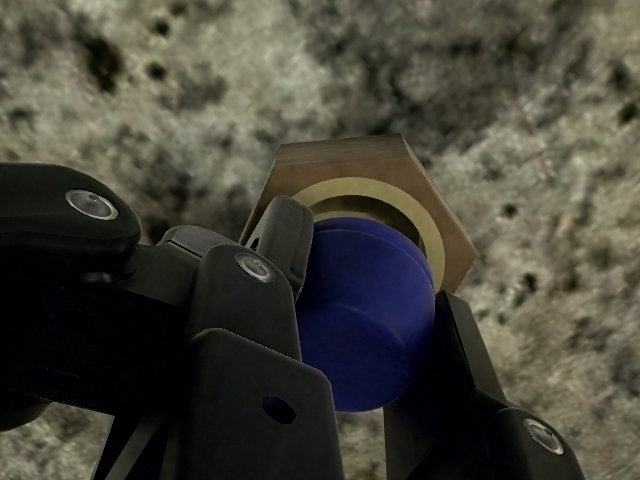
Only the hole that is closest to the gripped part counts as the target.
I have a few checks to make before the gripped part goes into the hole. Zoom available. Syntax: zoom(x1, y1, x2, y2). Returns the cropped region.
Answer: zoom(180, 70, 540, 430)
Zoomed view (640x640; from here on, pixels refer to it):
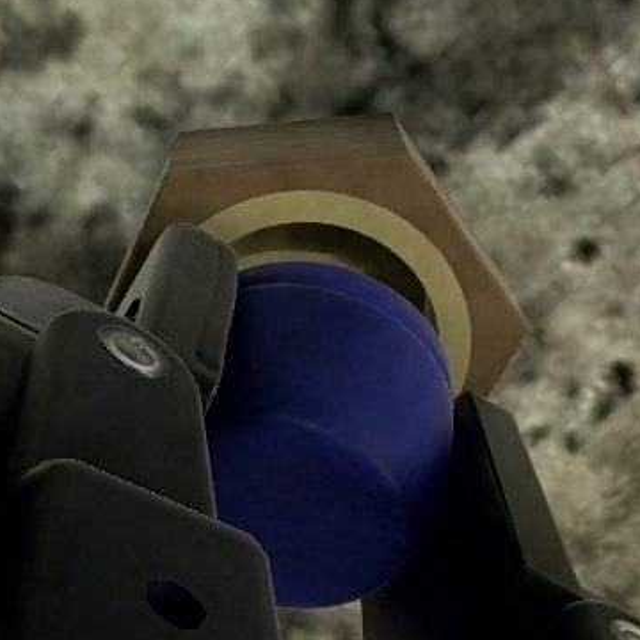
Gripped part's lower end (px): [313, 368]
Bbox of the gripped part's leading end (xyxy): [180, 253, 452, 468]
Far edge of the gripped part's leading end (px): [325, 468]
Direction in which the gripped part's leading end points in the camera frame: [0.22, -0.59, 0.78]
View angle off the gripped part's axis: 41 degrees
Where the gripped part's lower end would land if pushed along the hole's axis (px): [310, 320]

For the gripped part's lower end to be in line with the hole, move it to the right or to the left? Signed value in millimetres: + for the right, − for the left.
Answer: -1.0

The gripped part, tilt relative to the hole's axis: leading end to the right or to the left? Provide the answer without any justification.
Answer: Right

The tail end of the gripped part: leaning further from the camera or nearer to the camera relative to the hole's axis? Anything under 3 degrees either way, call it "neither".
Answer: Further

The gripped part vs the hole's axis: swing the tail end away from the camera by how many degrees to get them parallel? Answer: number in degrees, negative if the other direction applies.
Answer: -13

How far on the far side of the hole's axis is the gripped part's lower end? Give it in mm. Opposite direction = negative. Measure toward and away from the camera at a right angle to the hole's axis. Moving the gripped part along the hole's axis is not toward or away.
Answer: -3.9

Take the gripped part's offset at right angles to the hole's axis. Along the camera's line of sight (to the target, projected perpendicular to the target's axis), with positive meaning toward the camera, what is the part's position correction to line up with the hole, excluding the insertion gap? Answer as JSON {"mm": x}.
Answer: {"mm": -3.9}
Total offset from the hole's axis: 4.0 mm
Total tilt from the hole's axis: 18 degrees
